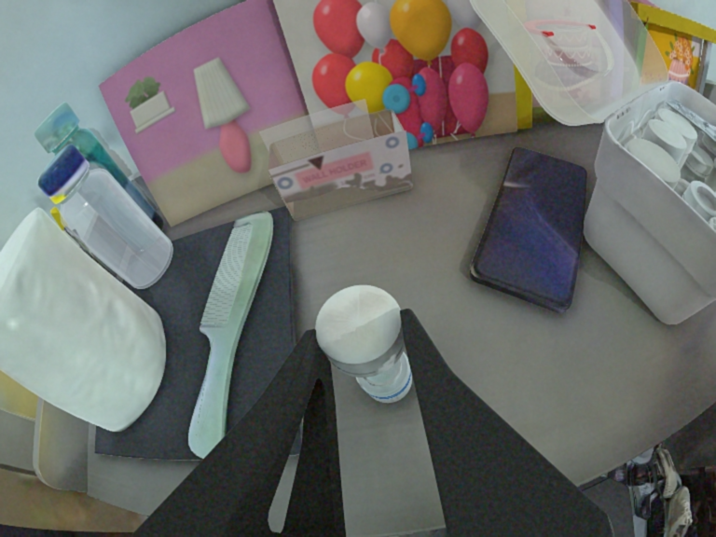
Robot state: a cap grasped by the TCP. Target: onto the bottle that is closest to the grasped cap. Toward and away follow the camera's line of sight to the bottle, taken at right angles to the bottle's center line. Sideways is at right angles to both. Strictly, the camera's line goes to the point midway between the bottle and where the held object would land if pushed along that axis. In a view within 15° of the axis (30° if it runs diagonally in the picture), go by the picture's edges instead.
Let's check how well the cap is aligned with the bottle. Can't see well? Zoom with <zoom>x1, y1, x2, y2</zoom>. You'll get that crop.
<zoom>290, 270, 450, 430</zoom>
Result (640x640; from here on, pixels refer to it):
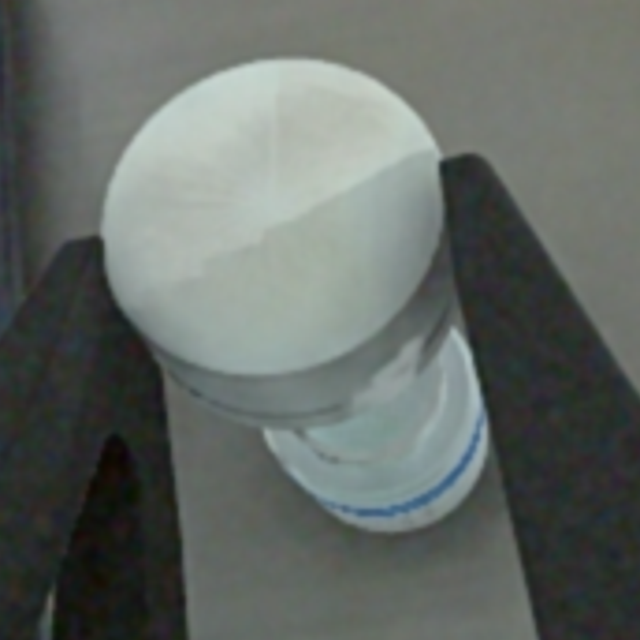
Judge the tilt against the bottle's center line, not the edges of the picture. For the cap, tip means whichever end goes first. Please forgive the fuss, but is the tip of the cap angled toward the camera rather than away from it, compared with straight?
Yes
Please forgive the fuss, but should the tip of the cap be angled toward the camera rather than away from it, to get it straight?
No
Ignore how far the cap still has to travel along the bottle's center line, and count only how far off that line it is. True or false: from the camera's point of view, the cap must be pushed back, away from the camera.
True
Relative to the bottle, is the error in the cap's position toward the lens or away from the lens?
Toward the lens
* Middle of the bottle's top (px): (357, 377)
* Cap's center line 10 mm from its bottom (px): (273, 218)
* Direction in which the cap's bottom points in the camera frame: [0.22, 0.58, 0.79]
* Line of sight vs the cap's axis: 26 degrees
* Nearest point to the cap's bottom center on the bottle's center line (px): (263, 213)
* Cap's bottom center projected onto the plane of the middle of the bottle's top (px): (383, 418)
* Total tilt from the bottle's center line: 4 degrees
